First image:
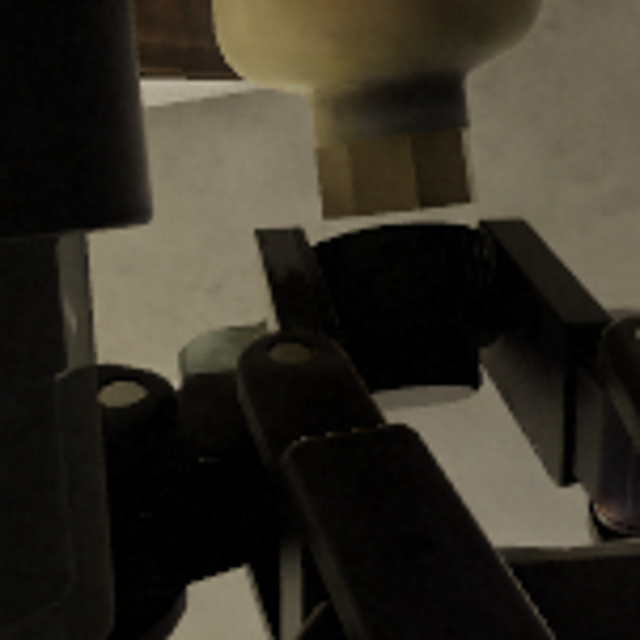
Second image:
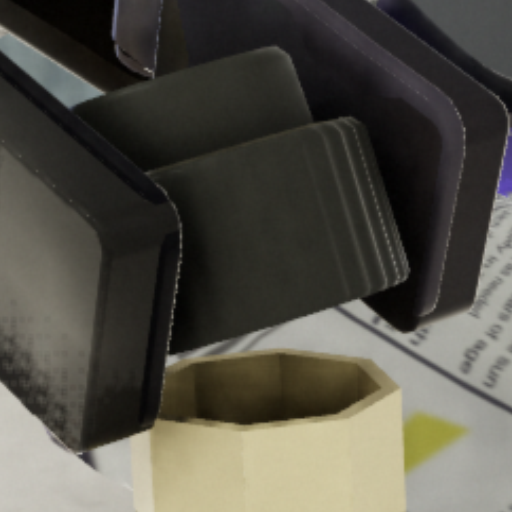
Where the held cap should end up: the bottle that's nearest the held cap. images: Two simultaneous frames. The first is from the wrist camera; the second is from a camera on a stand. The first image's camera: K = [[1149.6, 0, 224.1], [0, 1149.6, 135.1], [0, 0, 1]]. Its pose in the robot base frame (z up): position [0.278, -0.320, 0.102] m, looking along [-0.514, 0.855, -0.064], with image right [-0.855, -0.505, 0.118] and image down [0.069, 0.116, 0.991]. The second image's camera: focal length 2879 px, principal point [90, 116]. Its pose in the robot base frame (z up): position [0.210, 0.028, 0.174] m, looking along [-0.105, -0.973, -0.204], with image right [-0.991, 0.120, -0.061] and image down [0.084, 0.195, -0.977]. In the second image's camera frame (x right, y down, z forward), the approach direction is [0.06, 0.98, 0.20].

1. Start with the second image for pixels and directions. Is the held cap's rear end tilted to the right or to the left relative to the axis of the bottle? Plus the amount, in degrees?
Left, 14 degrees
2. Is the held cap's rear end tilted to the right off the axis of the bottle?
No
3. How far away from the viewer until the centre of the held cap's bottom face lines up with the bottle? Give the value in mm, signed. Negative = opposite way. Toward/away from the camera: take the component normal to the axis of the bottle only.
+1
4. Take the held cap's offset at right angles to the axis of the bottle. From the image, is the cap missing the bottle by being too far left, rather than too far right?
Yes
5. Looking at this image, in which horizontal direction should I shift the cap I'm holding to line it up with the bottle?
To the right.
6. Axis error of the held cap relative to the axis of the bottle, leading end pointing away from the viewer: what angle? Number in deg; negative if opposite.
-13
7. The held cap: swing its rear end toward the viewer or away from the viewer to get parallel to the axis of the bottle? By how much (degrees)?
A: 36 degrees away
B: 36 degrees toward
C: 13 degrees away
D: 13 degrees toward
D
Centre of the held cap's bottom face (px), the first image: [393, 251]
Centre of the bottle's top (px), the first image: [400, 210]
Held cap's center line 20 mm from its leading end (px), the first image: [412, 393]
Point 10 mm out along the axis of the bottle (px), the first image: [409, 281]
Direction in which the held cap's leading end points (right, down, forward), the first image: [-0.07, -0.92, 0.38]
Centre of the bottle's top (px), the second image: [262, 387]
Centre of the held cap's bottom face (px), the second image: [246, 325]
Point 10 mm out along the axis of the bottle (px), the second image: [255, 267]
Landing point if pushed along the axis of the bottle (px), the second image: [250, 393]
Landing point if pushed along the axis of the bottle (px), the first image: [388, 212]
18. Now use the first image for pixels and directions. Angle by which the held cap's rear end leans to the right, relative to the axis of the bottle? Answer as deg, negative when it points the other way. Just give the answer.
0
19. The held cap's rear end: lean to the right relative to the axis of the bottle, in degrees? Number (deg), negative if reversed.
0
